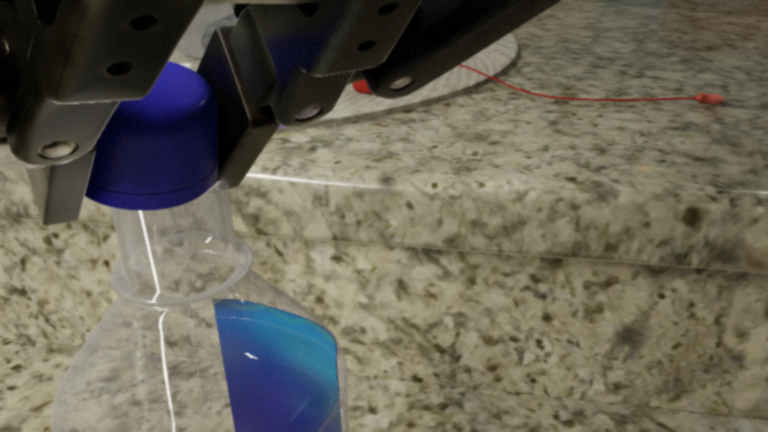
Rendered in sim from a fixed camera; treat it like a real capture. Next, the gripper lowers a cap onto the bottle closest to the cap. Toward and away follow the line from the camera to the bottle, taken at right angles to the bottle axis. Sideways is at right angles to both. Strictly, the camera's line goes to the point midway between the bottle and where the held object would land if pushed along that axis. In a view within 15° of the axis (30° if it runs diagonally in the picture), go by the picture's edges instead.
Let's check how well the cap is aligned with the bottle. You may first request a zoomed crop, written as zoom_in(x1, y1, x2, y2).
zoom_in(0, 0, 290, 290)
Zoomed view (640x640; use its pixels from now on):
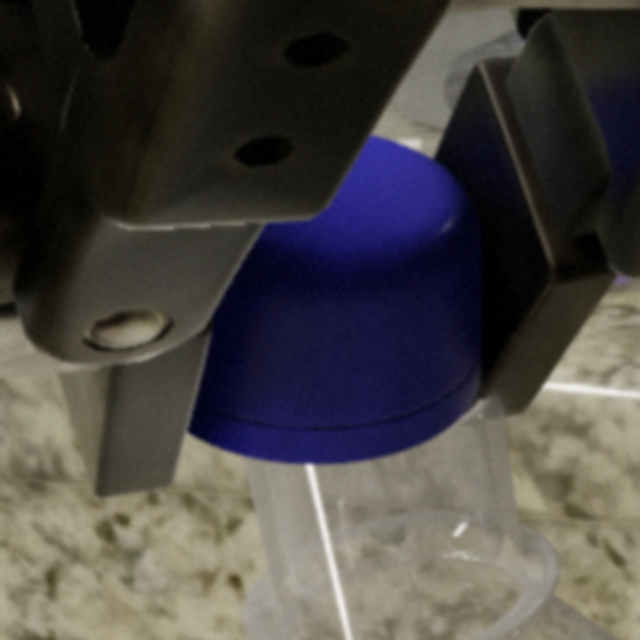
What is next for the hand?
Swing the cap's back end 8° to the left and 14° away from the viewer, pivoting on its lower end. Move the cap 4.0 mm to the right and 1.7 mm away from the viewer. Then slide it straight on.
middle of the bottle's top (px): (370, 403)
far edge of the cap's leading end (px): (310, 290)
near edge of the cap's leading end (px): (330, 466)
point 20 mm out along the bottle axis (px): (333, 206)
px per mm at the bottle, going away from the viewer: 3.8
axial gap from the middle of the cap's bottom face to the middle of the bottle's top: 4.7 mm
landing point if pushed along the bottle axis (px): (329, 416)
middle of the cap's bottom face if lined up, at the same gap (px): (361, 359)
